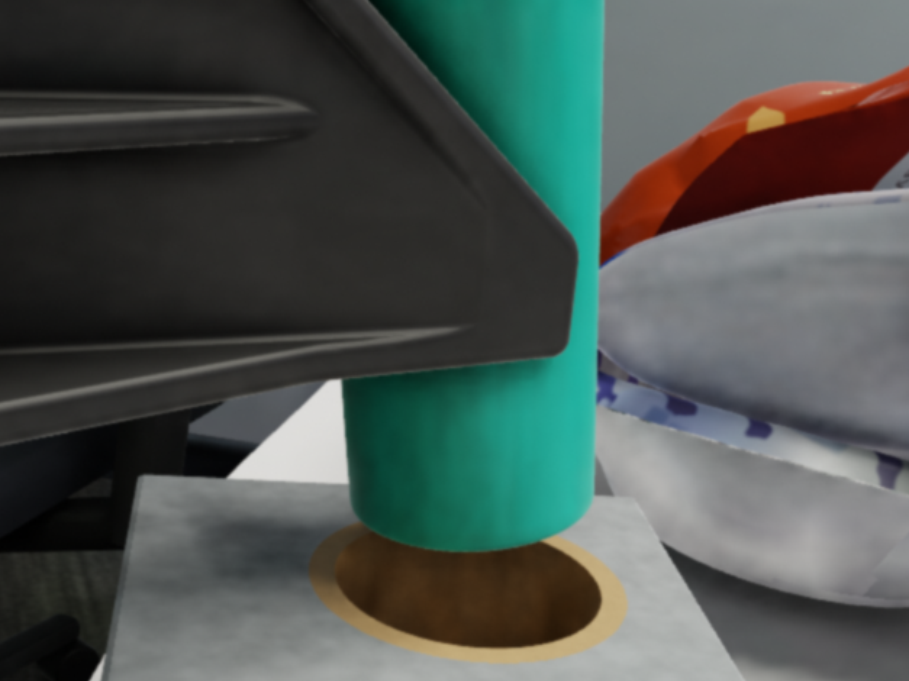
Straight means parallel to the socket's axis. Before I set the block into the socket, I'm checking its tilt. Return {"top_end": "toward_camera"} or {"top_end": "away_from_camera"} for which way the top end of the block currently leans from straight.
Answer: {"top_end": "toward_camera"}

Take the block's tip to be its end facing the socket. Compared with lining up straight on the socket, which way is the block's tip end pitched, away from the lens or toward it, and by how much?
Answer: Away from the lens, 2°

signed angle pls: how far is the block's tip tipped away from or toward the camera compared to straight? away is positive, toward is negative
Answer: +2°

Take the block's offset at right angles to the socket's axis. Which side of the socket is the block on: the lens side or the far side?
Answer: the far side

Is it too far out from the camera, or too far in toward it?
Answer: Too far out from the camera, 3.5 mm.

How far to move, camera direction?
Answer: 3.5 mm toward the camera.

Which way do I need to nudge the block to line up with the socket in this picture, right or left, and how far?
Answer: Right, 0.9 mm

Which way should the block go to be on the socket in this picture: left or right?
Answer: right

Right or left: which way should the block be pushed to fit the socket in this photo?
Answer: It should be pushed to the right.

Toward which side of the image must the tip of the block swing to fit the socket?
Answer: Left

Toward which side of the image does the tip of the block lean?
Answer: Right
